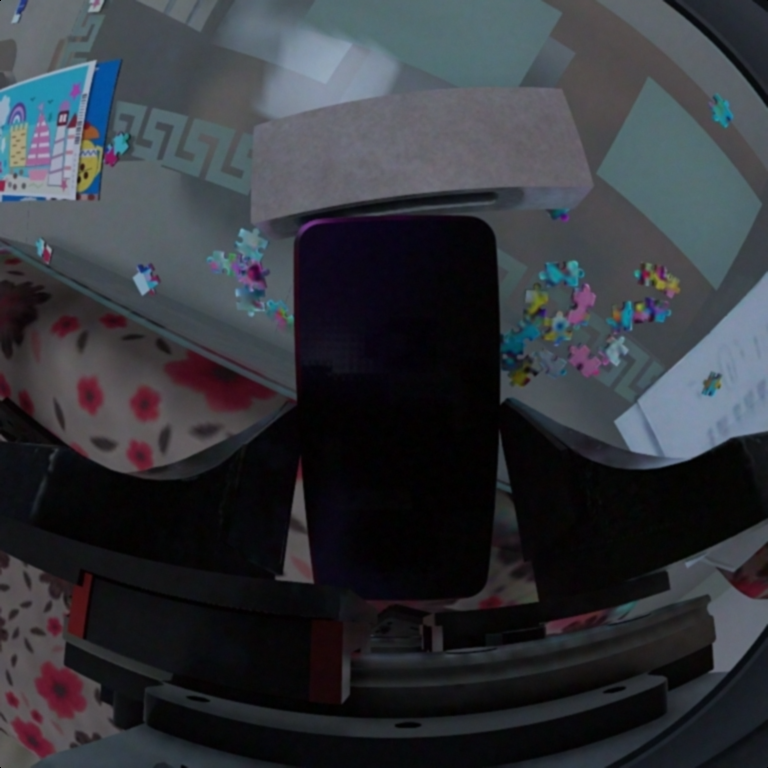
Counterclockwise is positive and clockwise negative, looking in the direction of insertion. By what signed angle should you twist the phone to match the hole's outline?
+7°

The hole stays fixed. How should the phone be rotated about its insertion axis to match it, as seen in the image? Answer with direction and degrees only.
counterclockwise 7 degrees

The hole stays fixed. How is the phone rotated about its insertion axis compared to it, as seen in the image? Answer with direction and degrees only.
clockwise 7 degrees

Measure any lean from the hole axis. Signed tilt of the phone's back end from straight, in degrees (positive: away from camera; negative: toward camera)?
+3°

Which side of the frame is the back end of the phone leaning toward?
Left

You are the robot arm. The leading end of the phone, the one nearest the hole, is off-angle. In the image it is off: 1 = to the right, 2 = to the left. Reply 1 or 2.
1

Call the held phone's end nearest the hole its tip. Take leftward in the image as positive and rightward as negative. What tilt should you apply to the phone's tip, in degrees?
4°
